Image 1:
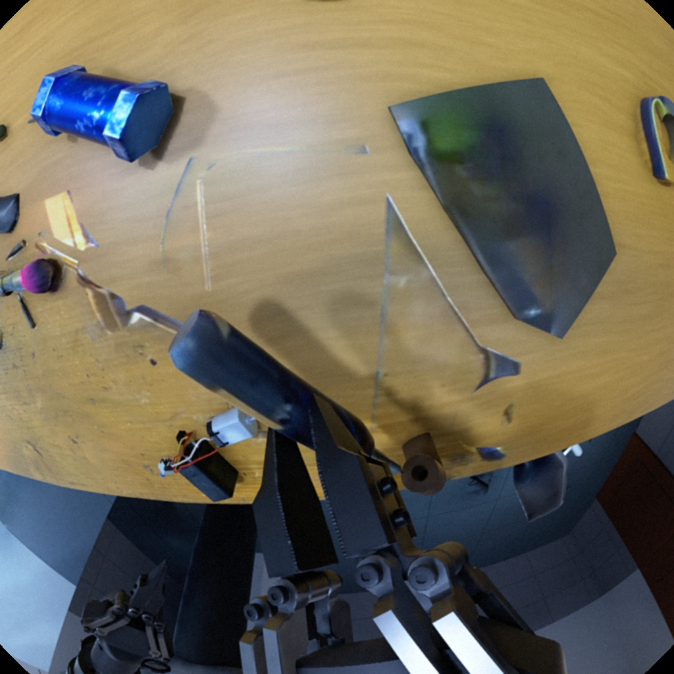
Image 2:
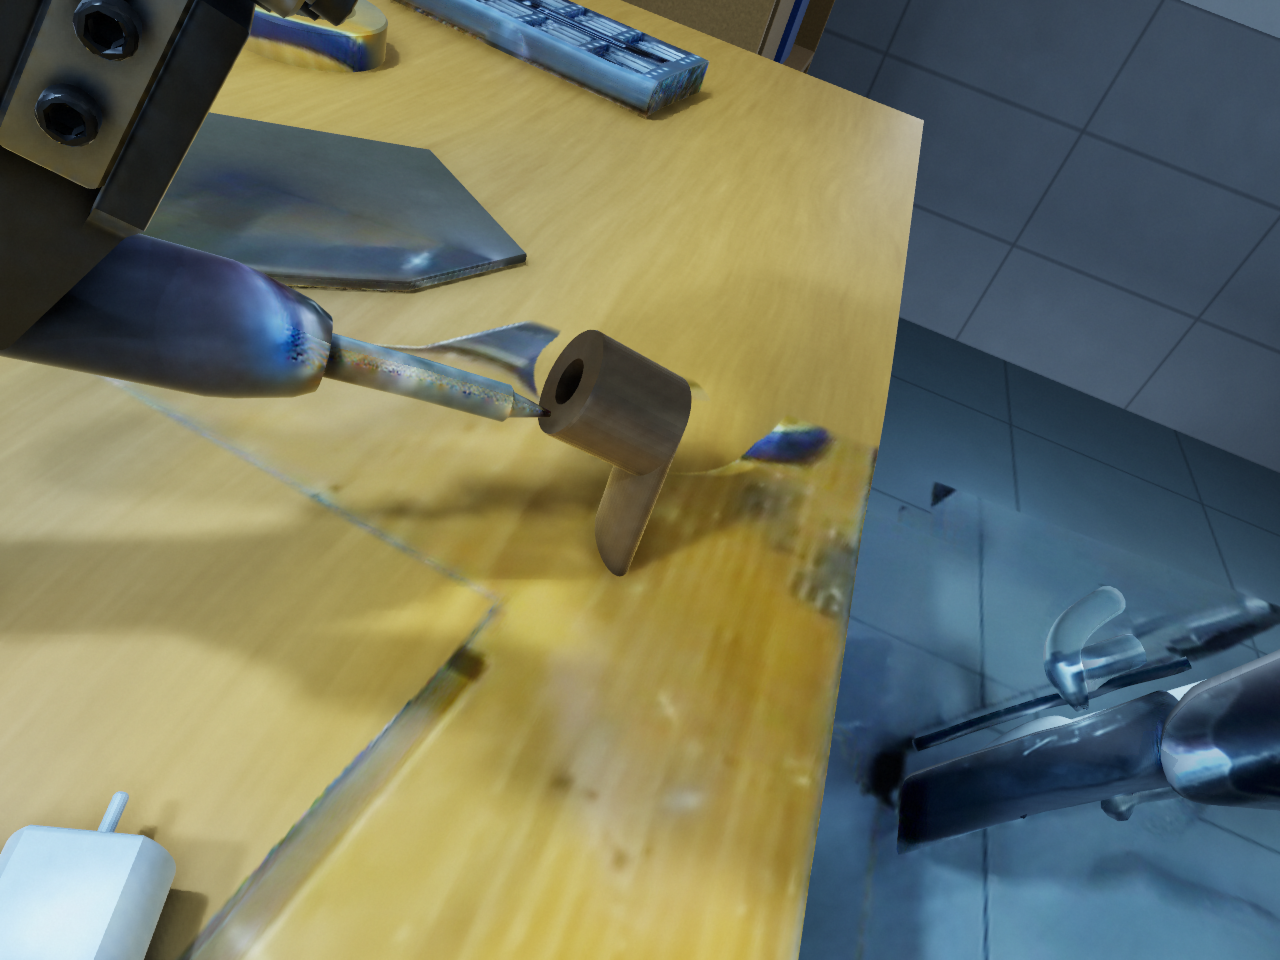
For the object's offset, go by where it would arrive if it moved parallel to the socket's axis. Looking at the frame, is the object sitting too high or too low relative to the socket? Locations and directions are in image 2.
Too low
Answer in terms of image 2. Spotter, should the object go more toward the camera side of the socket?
No
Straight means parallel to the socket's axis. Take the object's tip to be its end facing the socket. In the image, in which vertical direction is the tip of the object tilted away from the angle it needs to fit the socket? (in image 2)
Up
